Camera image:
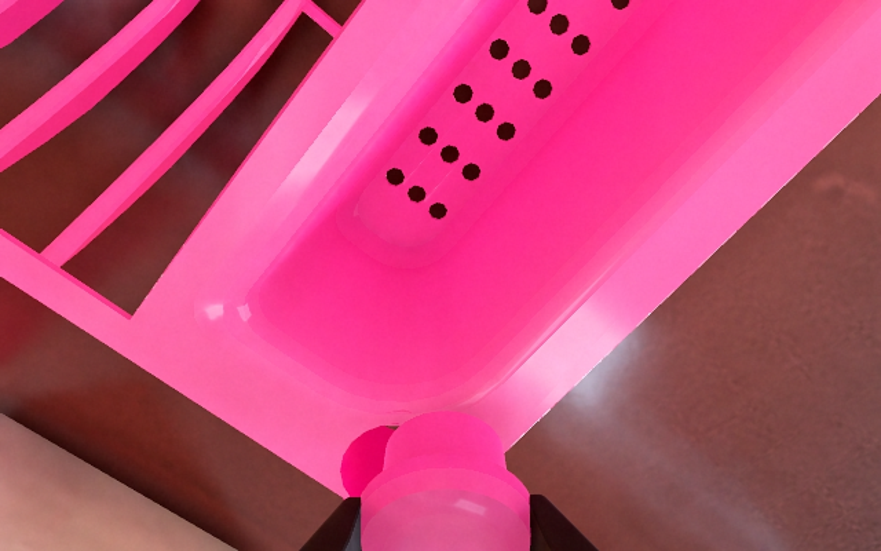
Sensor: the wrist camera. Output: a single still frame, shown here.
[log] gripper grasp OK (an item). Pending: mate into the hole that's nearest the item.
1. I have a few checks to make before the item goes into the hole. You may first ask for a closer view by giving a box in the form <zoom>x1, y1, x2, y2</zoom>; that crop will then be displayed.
<zoom>190, 141, 600, 551</zoom>
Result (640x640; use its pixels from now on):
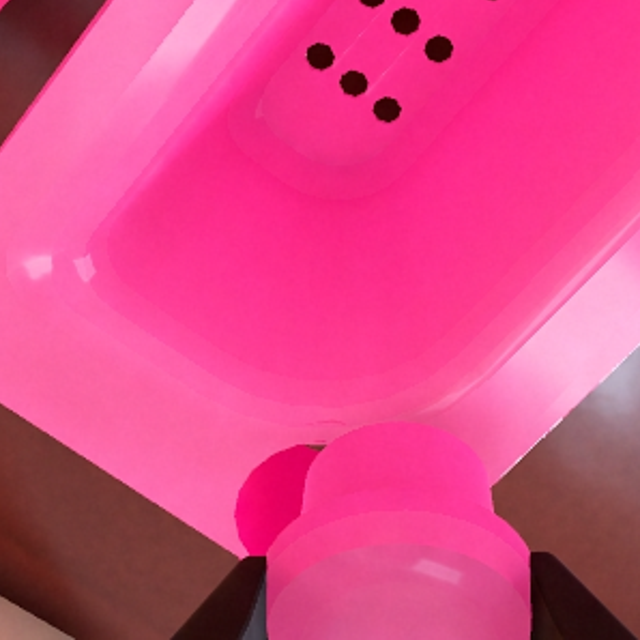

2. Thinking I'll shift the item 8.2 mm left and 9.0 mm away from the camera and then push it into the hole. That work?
Not yet. Swing the item's back end 9° toward the camera, pivoting on its leading end. Then make that move, and slide it straight in.

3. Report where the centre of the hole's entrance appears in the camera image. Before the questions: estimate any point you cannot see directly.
[329, 518]

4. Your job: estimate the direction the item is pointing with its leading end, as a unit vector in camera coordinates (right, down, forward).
[0.00, -0.50, 0.87]

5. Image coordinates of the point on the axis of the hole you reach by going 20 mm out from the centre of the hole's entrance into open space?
[319, 635]

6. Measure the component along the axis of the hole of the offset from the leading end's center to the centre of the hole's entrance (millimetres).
6.4 mm

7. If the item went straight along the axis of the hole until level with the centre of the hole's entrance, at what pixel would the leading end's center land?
[396, 460]

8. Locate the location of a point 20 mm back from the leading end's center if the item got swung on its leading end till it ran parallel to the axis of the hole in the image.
[398, 615]

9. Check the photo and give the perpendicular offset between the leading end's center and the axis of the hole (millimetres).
12.2 mm
